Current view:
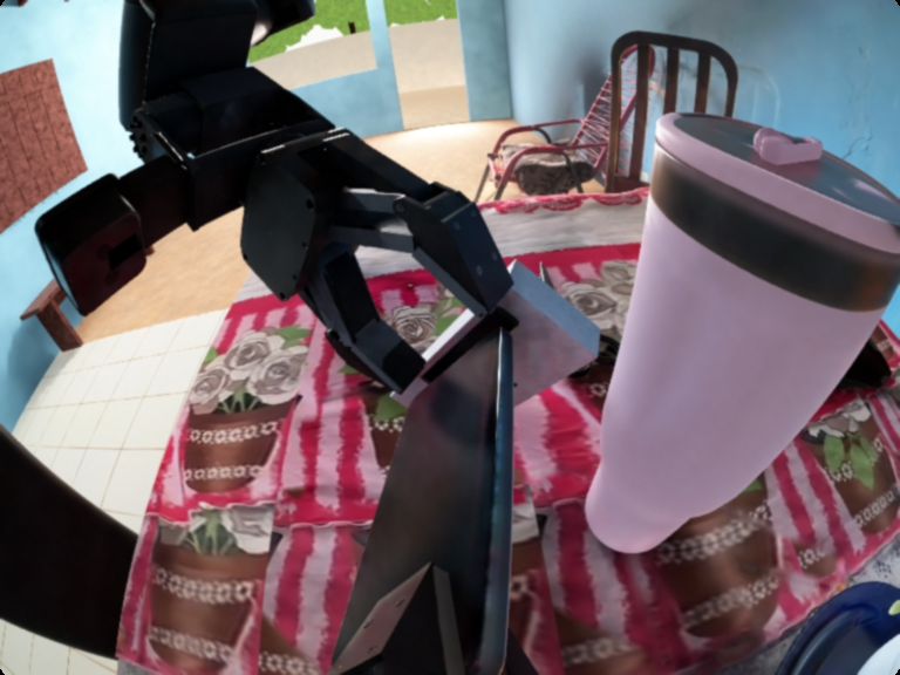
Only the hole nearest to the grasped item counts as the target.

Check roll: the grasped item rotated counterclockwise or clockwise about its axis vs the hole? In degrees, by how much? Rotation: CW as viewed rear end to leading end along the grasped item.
clockwise, 7 degrees

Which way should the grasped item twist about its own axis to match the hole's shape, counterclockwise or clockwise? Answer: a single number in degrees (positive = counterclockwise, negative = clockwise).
+7

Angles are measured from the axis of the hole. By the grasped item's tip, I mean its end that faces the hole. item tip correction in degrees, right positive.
8

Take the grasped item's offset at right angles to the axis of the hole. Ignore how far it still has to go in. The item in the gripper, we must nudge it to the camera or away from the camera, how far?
Away from the camera, 2 mm.

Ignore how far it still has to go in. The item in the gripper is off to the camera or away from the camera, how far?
To the camera, 2 mm.

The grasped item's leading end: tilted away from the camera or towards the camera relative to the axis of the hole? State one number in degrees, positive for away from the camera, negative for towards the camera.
+17

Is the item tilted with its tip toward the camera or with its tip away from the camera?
It's tilted 17° with its tip away from the camera.
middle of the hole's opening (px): (464, 354)
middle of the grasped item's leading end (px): (457, 367)
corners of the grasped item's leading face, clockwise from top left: (414, 395), (496, 325), (507, 335), (425, 403)
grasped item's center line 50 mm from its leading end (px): (445, 431)
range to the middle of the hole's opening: 22.3 cm
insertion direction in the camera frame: [0.34, -0.67, 0.66]
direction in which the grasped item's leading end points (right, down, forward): [0.13, -0.51, 0.85]
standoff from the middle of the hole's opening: 0.012 m
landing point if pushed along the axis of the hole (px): (465, 352)
